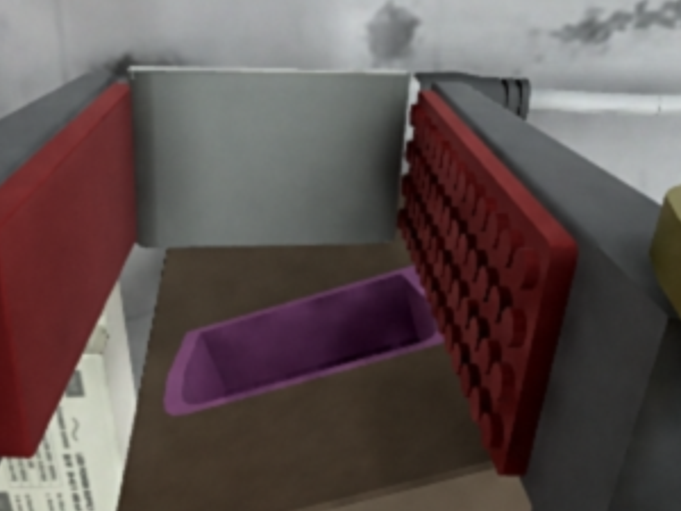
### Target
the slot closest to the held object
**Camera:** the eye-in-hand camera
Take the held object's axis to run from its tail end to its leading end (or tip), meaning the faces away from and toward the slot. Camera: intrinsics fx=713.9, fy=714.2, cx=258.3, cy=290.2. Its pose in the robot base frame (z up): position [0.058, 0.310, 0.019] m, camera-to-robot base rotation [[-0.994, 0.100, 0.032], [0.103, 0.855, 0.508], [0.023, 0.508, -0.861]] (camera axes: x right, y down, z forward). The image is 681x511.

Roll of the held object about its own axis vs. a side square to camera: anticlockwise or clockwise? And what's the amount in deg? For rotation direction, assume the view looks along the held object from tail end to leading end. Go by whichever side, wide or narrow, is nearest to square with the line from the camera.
8° anticlockwise
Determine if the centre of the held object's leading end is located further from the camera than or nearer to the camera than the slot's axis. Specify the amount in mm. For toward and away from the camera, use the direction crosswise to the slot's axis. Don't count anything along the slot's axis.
1 mm nearer
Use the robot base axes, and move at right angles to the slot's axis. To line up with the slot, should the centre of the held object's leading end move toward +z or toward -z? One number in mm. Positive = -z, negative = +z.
1
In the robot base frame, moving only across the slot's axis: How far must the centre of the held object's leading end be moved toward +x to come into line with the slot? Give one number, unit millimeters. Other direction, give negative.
0
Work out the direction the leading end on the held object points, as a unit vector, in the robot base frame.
[0.13, 0.98, 0.16]
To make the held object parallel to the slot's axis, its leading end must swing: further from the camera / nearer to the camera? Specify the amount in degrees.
7° further
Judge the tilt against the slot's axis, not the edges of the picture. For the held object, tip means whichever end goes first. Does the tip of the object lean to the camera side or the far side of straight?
It leans to the camera side, by 7°.
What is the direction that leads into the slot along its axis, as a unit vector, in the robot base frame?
[-0.22, 0.98, 0.00]
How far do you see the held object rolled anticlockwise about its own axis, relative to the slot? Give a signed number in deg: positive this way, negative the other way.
8
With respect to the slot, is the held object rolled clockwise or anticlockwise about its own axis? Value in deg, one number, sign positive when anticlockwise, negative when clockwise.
8
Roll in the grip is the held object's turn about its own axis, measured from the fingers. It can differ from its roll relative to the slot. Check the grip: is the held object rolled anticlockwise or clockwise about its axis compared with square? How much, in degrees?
9° anticlockwise
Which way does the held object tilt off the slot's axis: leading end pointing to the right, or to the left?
Left
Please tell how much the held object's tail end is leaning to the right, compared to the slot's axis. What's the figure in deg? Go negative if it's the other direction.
21
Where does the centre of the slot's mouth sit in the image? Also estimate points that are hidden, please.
(302, 336)
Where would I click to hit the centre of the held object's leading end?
(262, 230)
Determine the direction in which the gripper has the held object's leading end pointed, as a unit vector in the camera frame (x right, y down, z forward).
[-0.02, 0.93, 0.36]
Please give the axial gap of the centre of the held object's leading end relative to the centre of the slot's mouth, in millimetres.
22
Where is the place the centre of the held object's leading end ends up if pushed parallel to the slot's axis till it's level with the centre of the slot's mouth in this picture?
(302, 338)
